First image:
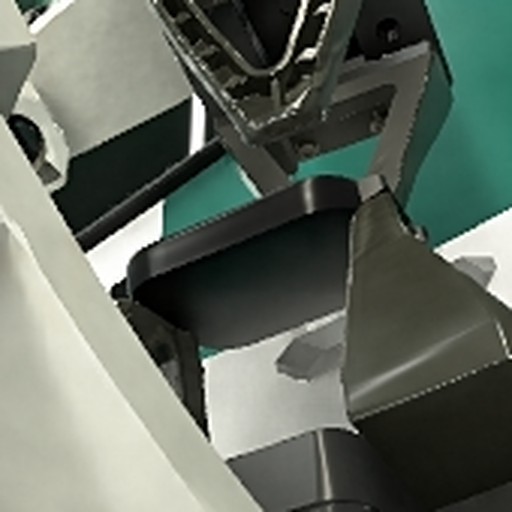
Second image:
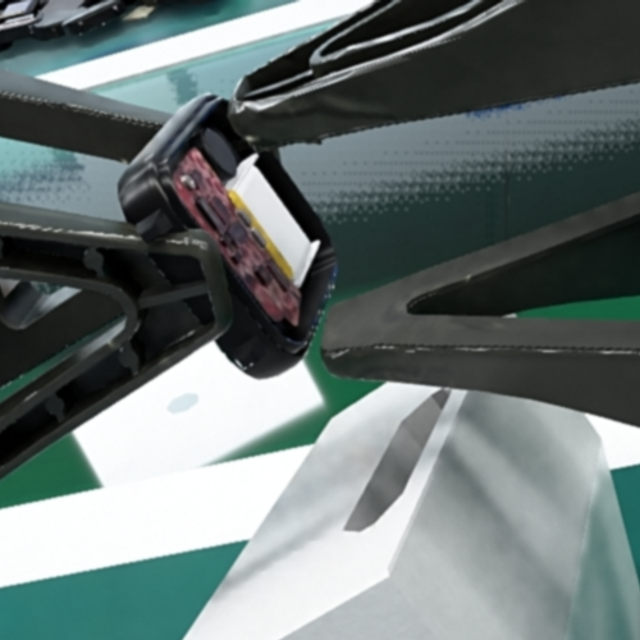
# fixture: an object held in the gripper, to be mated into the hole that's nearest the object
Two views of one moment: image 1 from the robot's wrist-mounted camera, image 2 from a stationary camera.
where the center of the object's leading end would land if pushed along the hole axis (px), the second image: [399, 452]
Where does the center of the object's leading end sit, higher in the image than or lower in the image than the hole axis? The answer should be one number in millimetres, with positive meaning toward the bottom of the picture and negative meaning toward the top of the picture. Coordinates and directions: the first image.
+2.5
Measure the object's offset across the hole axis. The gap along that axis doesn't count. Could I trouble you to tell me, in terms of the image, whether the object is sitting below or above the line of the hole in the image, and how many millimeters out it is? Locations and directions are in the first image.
Below, 2.5 mm
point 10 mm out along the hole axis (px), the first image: [360, 312]
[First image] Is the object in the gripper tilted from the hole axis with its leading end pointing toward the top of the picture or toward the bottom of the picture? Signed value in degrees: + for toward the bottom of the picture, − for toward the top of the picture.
+8
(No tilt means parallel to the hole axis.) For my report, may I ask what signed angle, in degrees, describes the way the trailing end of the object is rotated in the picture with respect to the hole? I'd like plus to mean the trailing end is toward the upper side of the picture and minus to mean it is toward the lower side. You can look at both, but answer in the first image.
+8°
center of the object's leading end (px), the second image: [306, 327]
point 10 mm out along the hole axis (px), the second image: [365, 405]
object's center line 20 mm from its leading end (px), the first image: [268, 269]
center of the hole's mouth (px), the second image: [401, 454]
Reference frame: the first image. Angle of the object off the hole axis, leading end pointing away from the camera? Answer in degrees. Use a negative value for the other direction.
+3
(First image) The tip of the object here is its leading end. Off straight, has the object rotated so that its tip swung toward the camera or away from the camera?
Away from the camera
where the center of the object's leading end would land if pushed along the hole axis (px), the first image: [374, 331]
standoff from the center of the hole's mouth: 25.4 mm
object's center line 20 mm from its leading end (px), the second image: [231, 225]
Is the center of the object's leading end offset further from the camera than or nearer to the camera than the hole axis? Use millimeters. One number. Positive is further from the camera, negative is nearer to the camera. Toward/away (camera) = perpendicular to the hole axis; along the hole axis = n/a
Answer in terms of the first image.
+0.9
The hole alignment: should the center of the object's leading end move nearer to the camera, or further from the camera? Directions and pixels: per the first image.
nearer
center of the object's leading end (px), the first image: [314, 306]
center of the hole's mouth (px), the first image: [382, 322]
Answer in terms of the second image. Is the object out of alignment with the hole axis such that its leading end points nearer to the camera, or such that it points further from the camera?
further
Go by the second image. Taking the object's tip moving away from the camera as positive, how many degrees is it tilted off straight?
9°
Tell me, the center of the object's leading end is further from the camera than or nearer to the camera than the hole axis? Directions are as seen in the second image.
further
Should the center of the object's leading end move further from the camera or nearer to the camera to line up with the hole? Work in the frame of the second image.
nearer
